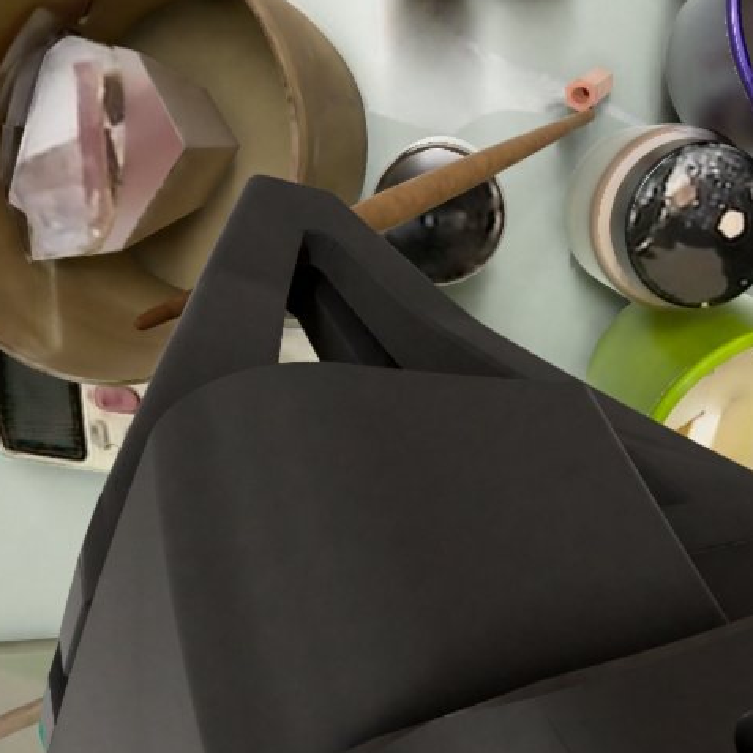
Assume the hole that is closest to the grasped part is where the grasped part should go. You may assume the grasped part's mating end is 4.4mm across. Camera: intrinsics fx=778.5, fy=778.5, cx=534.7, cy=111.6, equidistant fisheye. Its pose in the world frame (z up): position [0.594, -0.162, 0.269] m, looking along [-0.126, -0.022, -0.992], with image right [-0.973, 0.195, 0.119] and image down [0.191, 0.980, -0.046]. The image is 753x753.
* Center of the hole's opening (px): x=580, y=95
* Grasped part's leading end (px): x=591, y=114
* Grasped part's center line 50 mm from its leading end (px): x=525, y=144
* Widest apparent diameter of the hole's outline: 18 px
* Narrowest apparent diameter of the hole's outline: 17 px
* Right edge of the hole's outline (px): x=589, y=95
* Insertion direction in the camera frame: [0.22, -0.14, 0.96]
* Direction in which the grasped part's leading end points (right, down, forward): [0.38, -0.14, 0.92]
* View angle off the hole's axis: 12°
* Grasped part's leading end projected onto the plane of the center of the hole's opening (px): x=591, y=113
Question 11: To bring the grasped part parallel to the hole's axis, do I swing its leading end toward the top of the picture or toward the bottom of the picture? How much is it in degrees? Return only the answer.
Down, 1°
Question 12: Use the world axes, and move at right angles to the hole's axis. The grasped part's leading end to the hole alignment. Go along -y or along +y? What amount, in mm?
-y, 6 mm
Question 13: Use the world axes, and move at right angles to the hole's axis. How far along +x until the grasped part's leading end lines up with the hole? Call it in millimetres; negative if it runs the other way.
2
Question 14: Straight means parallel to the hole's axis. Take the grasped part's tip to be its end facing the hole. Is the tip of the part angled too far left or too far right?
Too far right
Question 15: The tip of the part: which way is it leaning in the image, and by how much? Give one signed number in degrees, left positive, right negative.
-9°
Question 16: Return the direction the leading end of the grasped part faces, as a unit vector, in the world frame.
[-0.51, -0.09, -0.86]
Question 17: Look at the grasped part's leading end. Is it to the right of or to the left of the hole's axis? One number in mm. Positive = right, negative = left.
3
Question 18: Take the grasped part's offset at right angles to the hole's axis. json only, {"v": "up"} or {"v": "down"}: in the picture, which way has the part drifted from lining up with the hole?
{"v": "down"}
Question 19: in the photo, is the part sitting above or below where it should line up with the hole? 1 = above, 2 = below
2
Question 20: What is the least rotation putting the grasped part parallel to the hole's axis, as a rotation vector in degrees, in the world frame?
[-1, -9, 2]
